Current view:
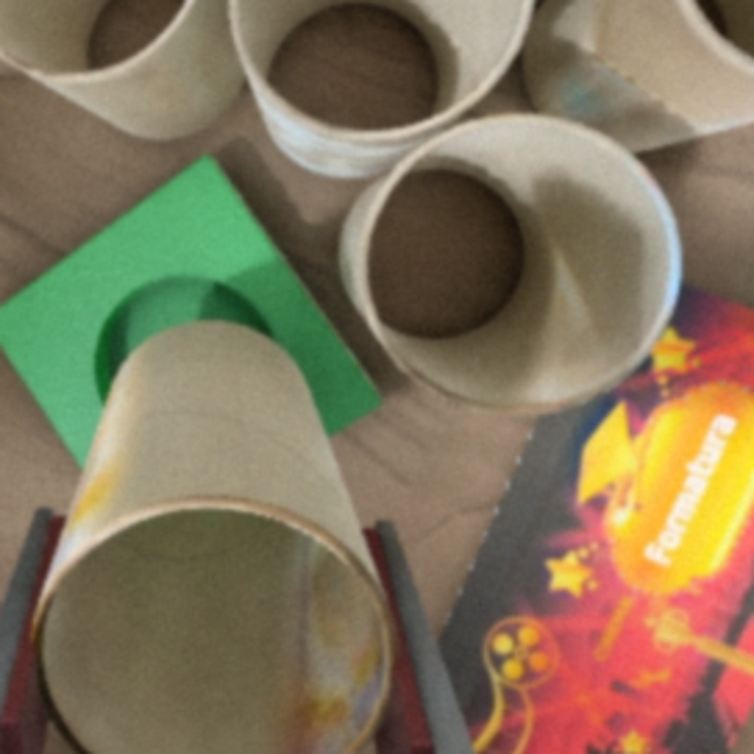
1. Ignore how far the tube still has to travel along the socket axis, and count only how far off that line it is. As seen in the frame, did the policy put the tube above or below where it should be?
Below
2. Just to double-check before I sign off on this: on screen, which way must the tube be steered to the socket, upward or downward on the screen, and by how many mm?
Upward, 10.7 mm
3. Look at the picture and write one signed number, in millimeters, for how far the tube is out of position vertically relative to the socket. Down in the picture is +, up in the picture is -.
+10.7 mm
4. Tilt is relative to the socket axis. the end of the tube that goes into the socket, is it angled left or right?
left
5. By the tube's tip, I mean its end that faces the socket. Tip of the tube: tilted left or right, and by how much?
Left by 8°
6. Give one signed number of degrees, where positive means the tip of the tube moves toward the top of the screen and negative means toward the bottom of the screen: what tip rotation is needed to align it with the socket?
-10
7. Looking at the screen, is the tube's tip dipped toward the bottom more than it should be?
No
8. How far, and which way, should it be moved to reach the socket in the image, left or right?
11.2 mm left
